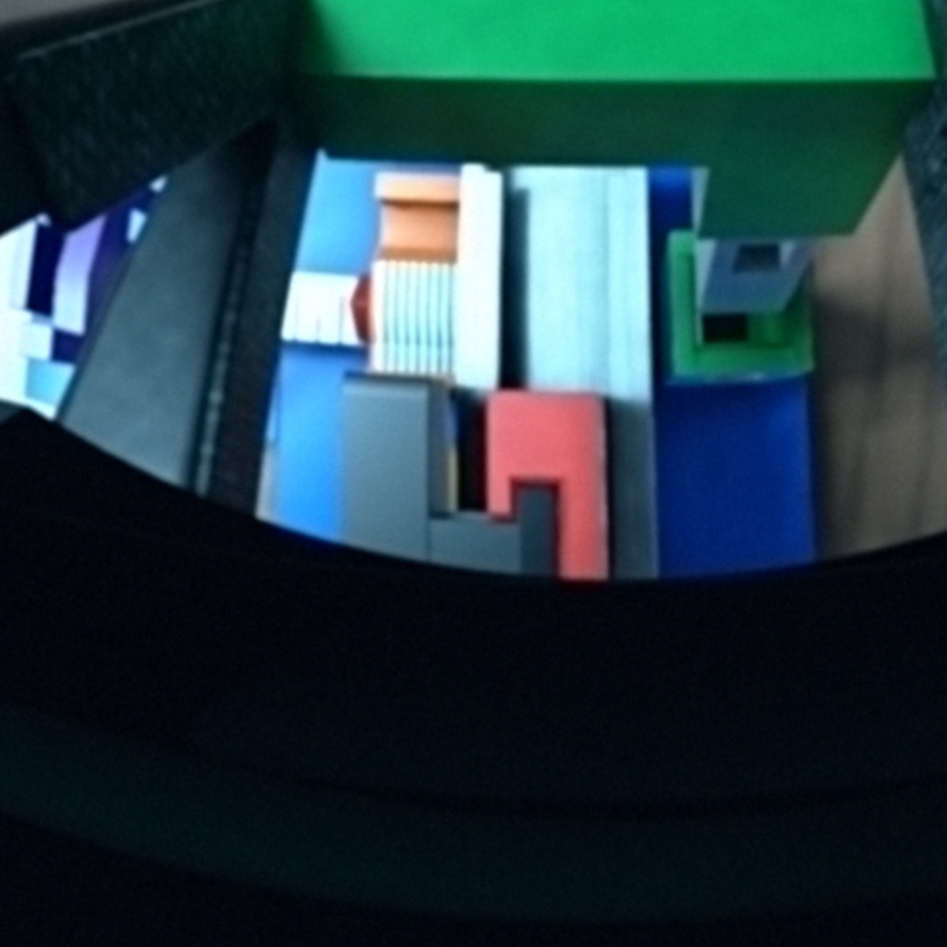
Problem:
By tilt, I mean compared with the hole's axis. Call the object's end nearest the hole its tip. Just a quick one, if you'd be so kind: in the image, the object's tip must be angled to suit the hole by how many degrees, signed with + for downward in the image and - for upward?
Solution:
-10°

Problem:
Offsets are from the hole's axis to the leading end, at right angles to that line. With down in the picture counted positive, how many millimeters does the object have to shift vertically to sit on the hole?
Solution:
2.6 mm

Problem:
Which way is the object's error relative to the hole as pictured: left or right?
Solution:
Left

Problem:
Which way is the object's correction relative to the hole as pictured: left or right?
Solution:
Right

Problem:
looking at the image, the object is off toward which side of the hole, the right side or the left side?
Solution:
the left side
